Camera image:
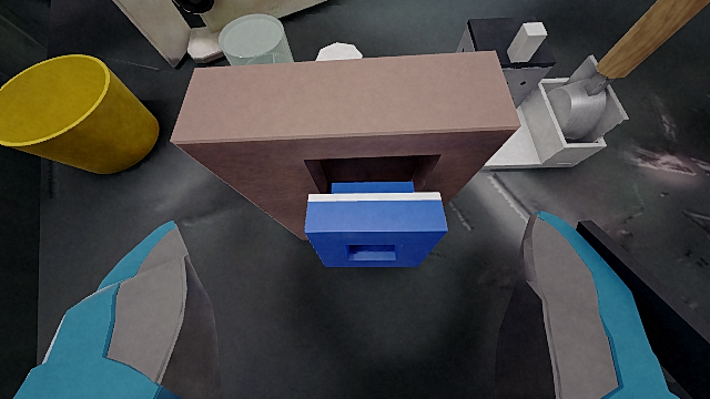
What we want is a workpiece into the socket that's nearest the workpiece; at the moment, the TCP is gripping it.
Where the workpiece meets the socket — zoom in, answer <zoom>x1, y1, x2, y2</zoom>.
<zoom>270, 80, 510, 320</zoom>
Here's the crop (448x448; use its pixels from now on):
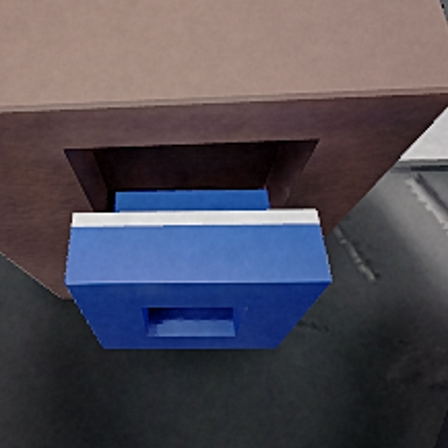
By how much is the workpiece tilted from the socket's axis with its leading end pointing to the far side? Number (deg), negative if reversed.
+9
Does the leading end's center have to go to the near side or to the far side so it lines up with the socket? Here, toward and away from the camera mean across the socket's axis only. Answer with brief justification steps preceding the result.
Leading end at (188, 227), socket at (188, 198)
Gap along the axis ≈ 4.3 mm
Pushed straight in, it lands at (188, 210)
Its miss has a component of 12.6 px to the far side
Scale that way ≈ 1.75 px/mm
Offset = 12.6 / 1.75 = 7.2 mm
So: Near side
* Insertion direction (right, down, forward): [-0.01, -0.93, 0.37]
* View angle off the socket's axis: 65°
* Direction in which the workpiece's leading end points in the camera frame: [0.00, -0.86, 0.50]
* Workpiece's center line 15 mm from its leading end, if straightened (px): (191, 290)
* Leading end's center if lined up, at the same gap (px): (188, 215)
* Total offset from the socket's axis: 7.2 mm
